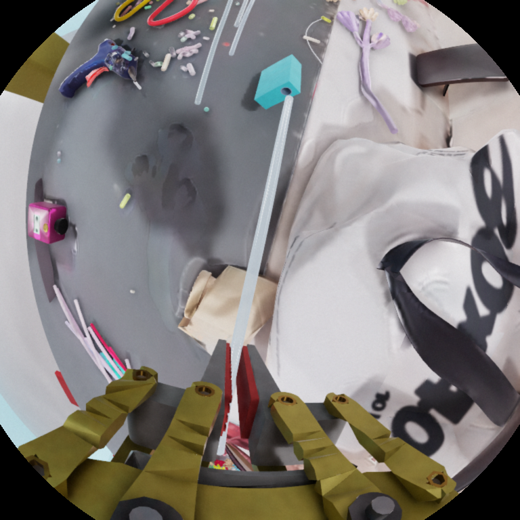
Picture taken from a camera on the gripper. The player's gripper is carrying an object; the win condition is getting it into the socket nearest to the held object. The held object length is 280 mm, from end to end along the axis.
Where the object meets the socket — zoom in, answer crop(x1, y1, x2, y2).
crop(220, 50, 320, 150)
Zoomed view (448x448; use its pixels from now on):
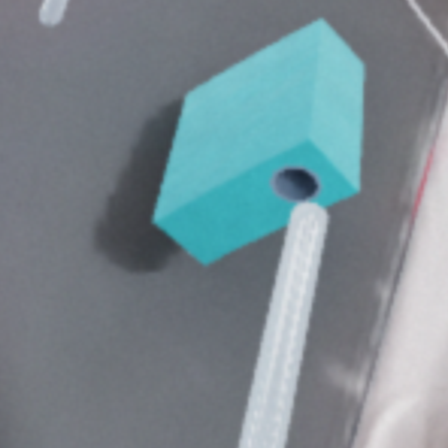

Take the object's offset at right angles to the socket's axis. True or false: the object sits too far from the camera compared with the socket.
True

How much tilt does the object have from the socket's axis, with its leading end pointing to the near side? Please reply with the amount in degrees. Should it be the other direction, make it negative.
-1

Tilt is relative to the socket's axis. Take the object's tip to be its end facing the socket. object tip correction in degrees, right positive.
-3

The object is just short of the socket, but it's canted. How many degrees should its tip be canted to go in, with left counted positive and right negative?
+3°

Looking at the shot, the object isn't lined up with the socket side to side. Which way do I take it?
Left

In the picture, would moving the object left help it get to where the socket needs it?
Yes

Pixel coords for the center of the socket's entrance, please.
[295, 184]

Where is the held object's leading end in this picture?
[311, 209]

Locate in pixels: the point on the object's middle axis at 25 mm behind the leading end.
[294, 289]

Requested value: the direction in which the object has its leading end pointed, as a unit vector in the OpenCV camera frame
[0.19, -0.97, 0.13]

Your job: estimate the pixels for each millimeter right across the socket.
5.4

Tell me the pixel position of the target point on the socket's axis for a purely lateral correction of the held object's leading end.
[295, 187]

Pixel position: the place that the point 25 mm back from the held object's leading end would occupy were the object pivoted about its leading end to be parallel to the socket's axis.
[302, 291]

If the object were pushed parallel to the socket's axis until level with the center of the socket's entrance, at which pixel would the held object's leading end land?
[311, 206]

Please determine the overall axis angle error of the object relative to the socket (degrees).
3
